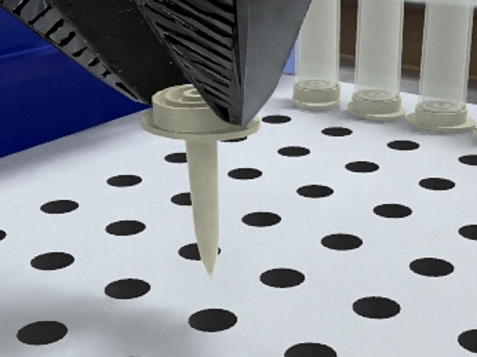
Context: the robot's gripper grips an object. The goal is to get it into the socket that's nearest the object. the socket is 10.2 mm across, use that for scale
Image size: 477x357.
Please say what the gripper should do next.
It's lined up and straight, so slide it straight in.
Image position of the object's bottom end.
(210,281)
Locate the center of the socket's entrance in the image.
(212,320)
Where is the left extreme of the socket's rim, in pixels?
(187,321)
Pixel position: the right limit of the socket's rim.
(237,319)
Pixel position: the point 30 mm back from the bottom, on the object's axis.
(200,138)
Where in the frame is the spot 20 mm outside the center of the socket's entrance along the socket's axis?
(209,230)
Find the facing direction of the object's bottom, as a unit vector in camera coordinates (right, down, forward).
[0.04, 0.88, 0.48]
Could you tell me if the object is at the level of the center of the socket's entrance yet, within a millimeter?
no
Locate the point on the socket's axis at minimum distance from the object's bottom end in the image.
(211,280)
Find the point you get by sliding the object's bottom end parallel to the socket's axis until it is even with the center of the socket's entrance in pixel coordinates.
(212,320)
